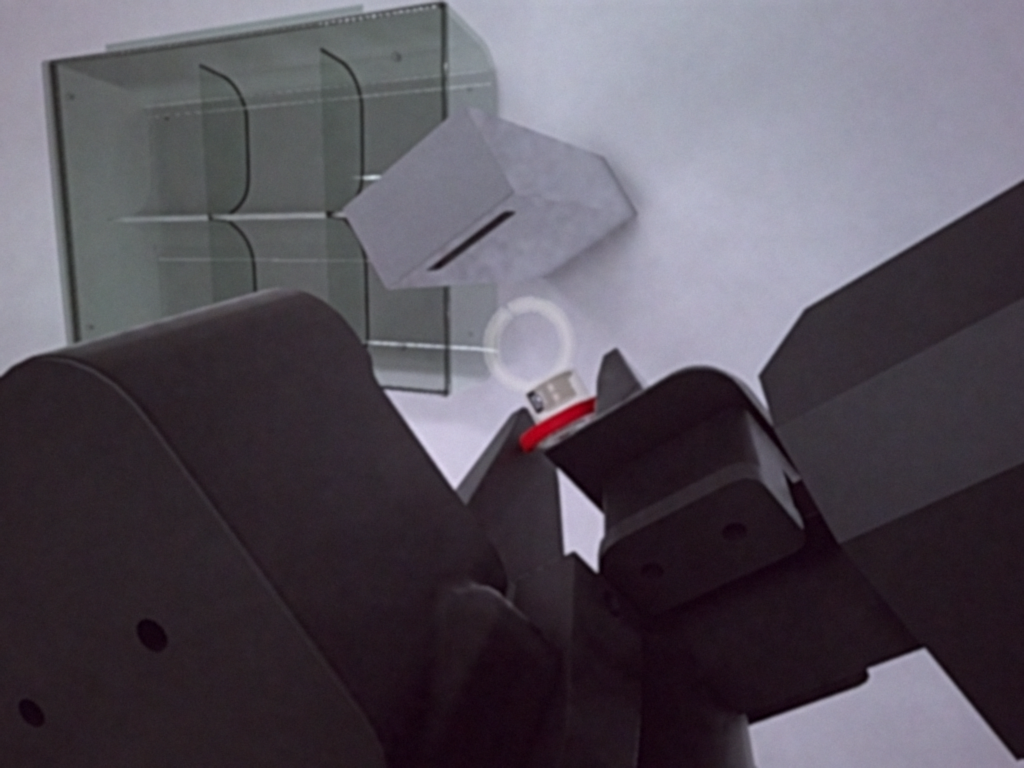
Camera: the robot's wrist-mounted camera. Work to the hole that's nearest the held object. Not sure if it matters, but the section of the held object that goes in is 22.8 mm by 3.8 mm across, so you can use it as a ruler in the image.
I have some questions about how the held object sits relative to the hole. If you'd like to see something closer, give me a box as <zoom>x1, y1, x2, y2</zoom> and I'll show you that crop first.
<zoom>370, 190, 670, 490</zoom>
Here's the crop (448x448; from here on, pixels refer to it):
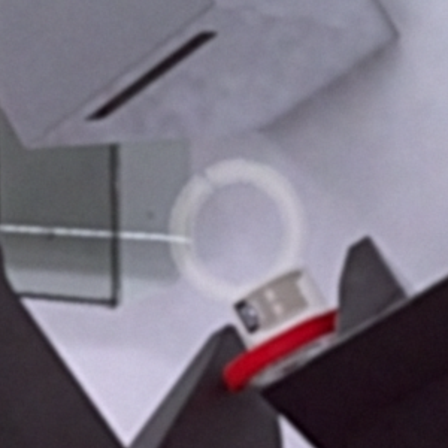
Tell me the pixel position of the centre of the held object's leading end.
[204, 172]
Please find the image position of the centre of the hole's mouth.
[149, 77]
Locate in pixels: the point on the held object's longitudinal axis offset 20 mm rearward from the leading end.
[262, 278]
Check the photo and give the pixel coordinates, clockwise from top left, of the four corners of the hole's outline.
[80, 121], [201, 30], [220, 32], [102, 120]
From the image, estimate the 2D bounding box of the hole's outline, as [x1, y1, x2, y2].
[80, 30, 220, 121]
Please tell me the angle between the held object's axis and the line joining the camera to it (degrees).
73
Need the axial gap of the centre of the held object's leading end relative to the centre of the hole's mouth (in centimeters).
1.80
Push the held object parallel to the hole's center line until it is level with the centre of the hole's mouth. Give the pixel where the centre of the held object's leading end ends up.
[149, 77]
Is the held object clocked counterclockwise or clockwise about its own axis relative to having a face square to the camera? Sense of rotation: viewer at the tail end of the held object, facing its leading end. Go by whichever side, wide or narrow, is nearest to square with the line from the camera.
counterclockwise
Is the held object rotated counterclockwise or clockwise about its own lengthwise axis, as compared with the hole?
clockwise
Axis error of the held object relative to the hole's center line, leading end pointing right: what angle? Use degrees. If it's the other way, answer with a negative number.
1
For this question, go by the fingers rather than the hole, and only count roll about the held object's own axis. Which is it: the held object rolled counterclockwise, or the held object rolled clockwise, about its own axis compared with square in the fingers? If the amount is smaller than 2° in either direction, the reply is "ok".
clockwise
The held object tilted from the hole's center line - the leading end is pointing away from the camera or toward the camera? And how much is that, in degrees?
7° away
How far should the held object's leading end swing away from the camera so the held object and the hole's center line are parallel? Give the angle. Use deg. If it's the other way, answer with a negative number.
-7
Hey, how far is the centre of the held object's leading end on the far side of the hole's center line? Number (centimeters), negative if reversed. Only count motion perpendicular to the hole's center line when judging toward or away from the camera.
0.00
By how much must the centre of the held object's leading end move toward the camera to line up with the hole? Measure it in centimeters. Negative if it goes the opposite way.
0.00
